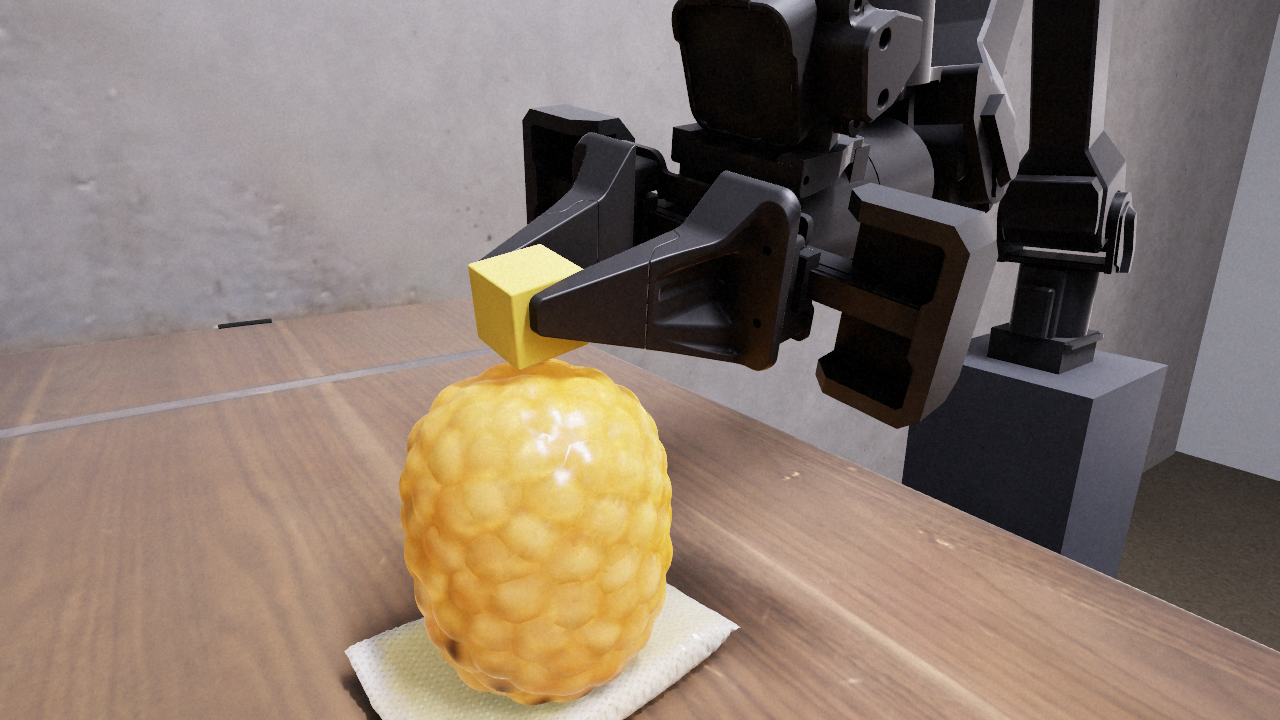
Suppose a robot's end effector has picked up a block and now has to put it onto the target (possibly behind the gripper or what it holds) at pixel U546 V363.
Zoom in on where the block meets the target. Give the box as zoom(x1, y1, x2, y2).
zoom(450, 210, 640, 400)
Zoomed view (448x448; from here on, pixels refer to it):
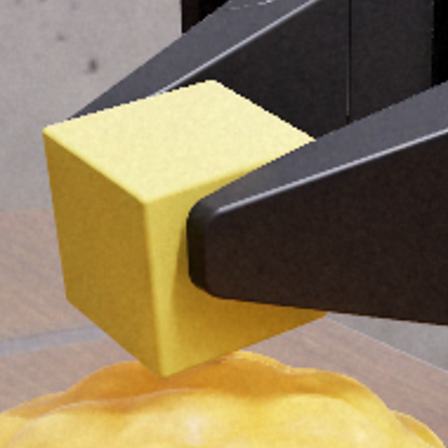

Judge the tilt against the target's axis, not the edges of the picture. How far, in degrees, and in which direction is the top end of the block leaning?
2° to the left

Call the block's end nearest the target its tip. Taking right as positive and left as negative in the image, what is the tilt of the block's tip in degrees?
2°

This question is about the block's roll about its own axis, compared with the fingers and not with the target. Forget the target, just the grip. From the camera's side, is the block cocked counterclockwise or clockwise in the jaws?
clockwise

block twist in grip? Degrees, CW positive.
+5°

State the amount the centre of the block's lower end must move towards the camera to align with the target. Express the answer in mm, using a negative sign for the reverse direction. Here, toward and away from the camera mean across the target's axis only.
1.3

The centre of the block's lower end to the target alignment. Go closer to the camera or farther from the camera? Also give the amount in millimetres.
closer, 1.3 mm

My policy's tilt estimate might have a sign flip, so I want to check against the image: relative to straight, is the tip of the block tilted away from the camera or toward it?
The tip is tilted away from the camera.

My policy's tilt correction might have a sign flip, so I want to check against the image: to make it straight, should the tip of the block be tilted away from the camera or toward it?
The tip should be tilted toward the camera.

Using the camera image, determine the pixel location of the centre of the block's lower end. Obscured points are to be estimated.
(196, 309)

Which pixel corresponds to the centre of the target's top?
(227, 362)

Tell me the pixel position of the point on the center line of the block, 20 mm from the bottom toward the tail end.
(182, 168)

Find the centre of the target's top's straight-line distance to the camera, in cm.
21.1 cm

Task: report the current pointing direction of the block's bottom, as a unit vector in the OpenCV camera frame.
[0.00, 0.84, 0.54]

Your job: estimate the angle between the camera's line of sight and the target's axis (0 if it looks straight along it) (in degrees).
73°

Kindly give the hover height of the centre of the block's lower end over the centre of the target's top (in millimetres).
6.9 mm

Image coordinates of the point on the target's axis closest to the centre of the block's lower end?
(225, 310)

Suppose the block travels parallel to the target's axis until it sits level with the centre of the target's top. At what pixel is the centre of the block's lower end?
(198, 360)
